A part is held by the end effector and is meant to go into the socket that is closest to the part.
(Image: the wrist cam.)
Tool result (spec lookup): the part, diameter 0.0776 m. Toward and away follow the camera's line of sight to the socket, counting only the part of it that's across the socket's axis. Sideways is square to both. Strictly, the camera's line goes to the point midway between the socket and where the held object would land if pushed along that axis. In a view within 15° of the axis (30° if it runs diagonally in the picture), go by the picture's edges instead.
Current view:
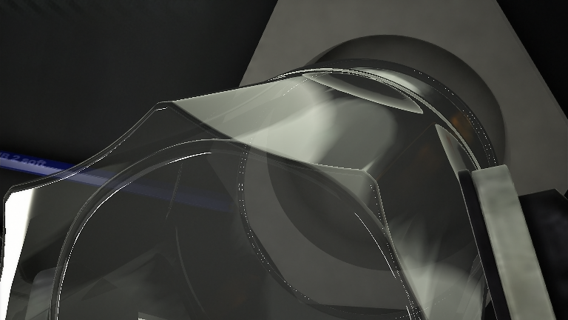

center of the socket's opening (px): (382, 158)
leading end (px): (362, 193)
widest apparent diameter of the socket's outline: 245 px
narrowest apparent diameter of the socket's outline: 234 px
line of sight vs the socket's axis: 15°
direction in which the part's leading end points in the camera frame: [0.28, -0.12, 0.95]
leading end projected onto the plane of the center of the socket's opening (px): (375, 167)
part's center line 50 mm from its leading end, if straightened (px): (329, 259)

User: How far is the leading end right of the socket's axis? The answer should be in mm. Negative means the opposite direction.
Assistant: -1

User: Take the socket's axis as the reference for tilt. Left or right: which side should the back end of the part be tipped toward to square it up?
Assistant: Right

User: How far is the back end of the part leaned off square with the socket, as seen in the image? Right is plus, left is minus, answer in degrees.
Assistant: -4°

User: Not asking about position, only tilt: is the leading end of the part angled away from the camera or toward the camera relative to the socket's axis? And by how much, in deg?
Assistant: away, 6°

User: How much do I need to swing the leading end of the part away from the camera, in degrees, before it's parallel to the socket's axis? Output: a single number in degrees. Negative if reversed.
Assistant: -6

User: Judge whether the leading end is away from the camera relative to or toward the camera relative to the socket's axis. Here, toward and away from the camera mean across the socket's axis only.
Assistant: away
